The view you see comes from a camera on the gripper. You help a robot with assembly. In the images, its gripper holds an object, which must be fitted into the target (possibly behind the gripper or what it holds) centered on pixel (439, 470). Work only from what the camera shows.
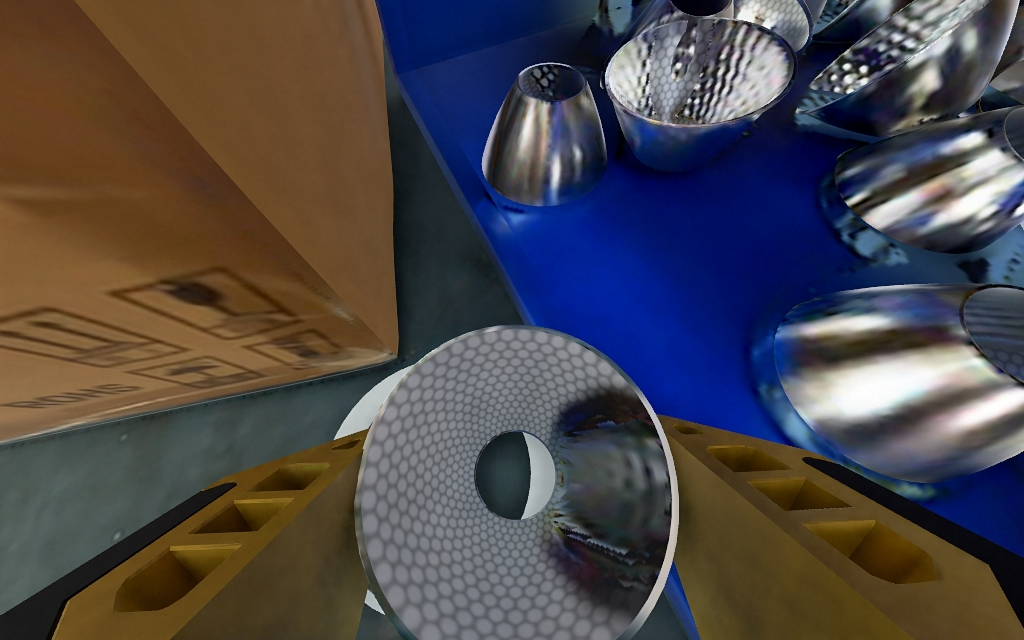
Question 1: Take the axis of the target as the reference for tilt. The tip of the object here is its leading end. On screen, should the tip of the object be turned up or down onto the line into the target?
up

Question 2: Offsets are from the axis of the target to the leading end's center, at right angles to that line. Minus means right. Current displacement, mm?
-29.0 mm

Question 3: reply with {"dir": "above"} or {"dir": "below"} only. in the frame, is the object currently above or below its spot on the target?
{"dir": "below"}

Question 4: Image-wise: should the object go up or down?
Up
